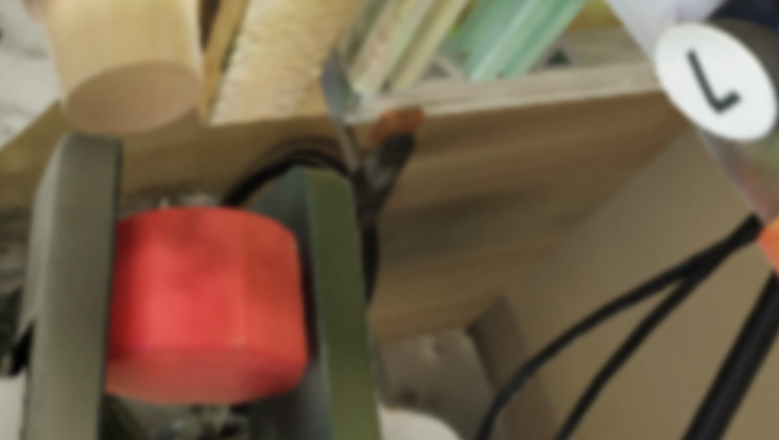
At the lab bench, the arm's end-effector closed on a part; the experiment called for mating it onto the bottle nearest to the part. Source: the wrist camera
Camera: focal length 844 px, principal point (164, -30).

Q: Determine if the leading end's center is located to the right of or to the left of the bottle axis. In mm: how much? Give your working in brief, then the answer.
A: Leading end at (194, 248), bottle at (134, 100)
Gap along the axis ≈ 18.0 mm
Pushed straight on, it lands at (167, 117)
Its miss has a component of 28.5 px to the right
Scale that way ≈ 7.68 px/mm
Offset = 28.5 / 7.68 = 3.7 mm
Final answer: right, 3.7 mm

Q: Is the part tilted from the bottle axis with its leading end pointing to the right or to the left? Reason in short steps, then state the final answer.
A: Leading end at (194, 248)
10 mm back along its center line: (195, 335)
If it were straight, that would be at (212, 335)
The difference has a component of 17.1 px to the left
At about 8.83 px/mm, that's 17.1 / 8.83 = 1.9 mm
Its rear end leans asin(1.9 / 10) = 11° that way, so its leading end points to the right
Final answer: right

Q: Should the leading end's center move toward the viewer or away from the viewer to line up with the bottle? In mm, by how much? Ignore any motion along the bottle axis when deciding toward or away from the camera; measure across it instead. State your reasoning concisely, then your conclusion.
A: Leading end at (194, 248), bottle at (134, 100)
Gap along the axis ≈ 18.0 mm
Pushed straight on, it lands at (167, 117)
Its miss has a component of 23.0 px away from the viewer
Scale that way ≈ 3.64 px/mm
Offset = 23.0 / 3.64 = 6.3 mm
Final answer: toward, 6.3 mm

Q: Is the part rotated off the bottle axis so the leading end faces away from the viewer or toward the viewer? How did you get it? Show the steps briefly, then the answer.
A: If it were straight, the part would be seen about 71° from end-on
It's seen about 69° from end-on
Its rear end leans 71 - 69 = 2° toward the viewer, so its leading end points away from the viewer
Final answer: away

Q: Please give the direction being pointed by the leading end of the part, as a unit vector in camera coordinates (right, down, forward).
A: [0.01, -0.77, 0.63]

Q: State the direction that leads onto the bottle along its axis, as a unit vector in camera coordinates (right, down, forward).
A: [-0.18, -0.78, 0.60]
